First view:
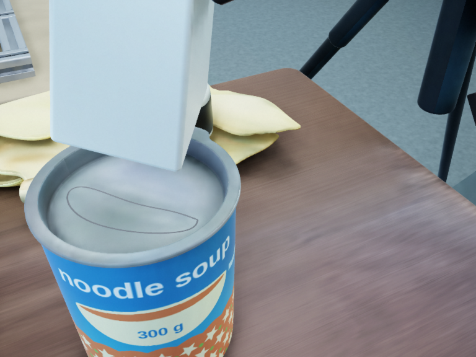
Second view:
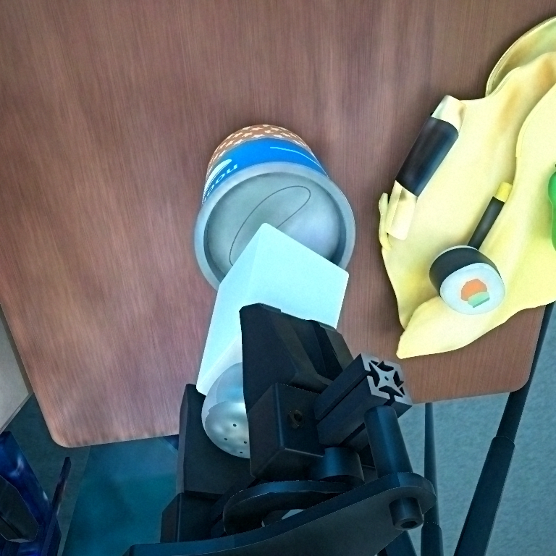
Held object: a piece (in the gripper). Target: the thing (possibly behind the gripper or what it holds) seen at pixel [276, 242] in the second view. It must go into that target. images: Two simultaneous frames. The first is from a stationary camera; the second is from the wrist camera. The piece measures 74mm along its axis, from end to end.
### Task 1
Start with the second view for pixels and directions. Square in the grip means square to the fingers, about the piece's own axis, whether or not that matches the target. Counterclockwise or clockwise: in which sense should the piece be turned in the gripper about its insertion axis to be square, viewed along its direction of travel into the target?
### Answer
Counterclockwise
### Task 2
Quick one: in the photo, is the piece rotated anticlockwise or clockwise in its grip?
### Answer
It's rotated clockwise in its grip.
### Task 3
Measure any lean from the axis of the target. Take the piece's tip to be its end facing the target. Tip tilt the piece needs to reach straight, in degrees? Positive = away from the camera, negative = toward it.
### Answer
+3°
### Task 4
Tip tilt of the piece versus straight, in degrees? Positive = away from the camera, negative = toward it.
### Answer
-3°
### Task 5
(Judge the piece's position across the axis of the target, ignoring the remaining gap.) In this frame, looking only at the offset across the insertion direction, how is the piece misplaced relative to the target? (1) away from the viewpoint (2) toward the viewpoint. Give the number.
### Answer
1
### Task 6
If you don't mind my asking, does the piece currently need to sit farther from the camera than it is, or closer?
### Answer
closer
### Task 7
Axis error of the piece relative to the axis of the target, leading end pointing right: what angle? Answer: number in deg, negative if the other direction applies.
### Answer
16
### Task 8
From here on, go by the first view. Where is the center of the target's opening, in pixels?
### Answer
[135, 183]
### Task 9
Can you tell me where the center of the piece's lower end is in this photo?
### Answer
[135, 113]
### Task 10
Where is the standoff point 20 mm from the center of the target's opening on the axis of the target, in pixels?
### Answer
[125, 129]
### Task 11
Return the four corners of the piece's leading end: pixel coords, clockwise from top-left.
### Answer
[97, 60], [207, 88], [179, 175], [48, 142]
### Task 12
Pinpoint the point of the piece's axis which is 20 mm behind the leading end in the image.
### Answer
[137, 55]
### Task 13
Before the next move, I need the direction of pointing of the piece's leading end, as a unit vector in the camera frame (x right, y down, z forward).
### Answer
[-0.19, 0.63, 0.76]
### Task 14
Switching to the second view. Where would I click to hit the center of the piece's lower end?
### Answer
[282, 278]
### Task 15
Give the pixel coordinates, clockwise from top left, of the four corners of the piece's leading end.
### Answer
[264, 219], [350, 272], [298, 330], [218, 285]
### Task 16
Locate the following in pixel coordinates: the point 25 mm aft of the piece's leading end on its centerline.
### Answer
[272, 321]
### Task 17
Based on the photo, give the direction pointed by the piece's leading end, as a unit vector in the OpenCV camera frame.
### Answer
[0.14, -0.56, 0.81]
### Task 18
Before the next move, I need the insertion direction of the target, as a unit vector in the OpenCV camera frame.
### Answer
[-0.11, -0.48, 0.87]
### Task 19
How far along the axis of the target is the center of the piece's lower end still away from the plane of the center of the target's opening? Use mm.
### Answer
25 mm
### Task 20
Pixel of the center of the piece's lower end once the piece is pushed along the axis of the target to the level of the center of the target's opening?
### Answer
[275, 250]
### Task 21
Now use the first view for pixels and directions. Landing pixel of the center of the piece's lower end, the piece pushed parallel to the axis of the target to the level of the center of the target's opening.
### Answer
[146, 180]
